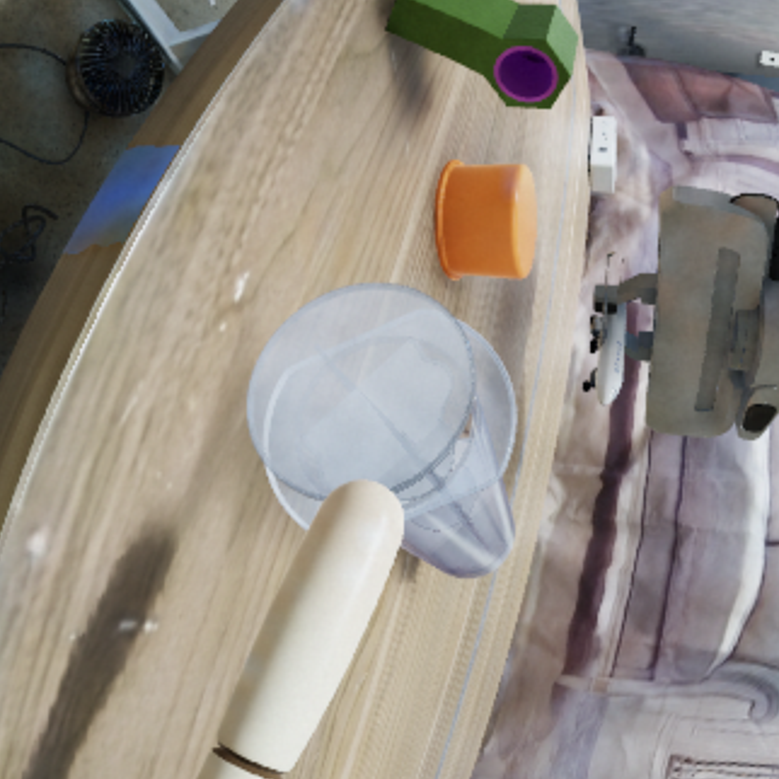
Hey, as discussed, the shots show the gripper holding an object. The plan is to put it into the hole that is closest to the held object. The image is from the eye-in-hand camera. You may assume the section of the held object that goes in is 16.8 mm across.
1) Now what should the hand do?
Tilt the object's rear end 3.1 degrees to the right, pivoting on its leading end. Shift the object 3 mm toward the viewer. Then slide it straight in.
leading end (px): x=377, y=486
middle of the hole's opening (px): x=525, y=74
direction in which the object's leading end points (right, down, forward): [0.39, -0.79, 0.48]
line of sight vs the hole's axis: 26.1 degrees
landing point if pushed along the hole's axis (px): x=523, y=81
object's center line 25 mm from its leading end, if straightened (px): x=330, y=608
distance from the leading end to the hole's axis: 3 mm
